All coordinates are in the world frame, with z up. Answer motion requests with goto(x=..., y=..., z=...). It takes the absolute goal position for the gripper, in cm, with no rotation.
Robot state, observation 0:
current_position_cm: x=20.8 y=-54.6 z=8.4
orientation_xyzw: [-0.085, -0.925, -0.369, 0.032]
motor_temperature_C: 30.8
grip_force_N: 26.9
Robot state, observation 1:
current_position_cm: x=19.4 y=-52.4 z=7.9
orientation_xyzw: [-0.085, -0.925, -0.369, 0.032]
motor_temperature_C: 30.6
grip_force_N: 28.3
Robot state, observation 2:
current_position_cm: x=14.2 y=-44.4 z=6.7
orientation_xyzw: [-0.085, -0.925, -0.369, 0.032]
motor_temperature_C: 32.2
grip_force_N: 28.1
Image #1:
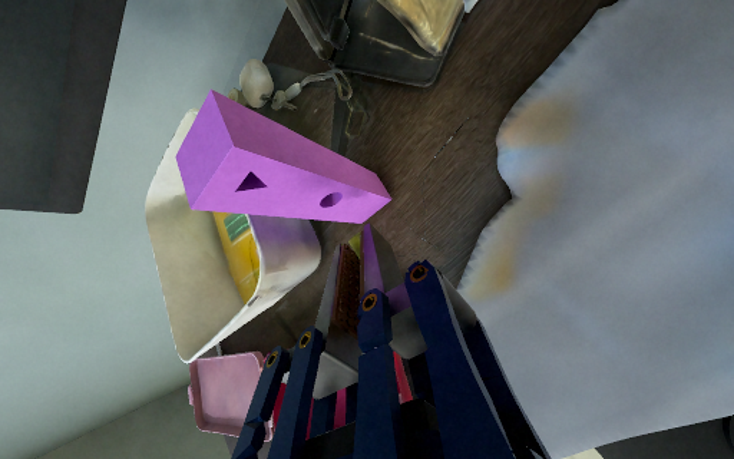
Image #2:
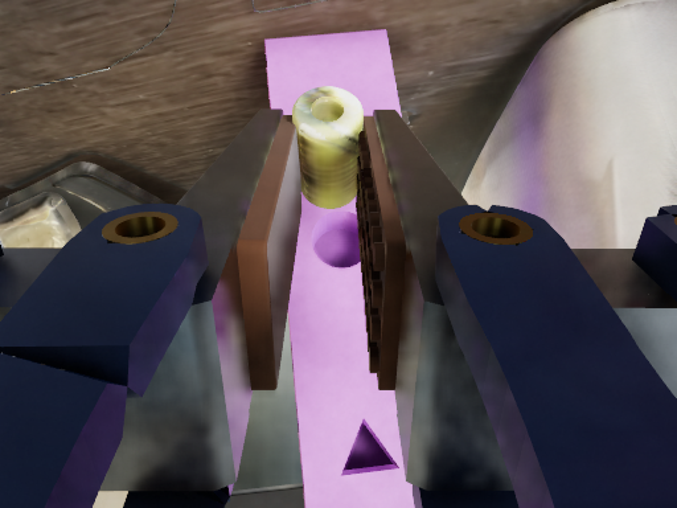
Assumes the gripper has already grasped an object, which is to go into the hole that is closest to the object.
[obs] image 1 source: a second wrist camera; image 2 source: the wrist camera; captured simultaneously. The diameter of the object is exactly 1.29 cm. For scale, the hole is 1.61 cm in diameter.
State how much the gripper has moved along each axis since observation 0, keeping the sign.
x=-6.6 y=10.2 z=-1.7
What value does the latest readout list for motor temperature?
32.2 C
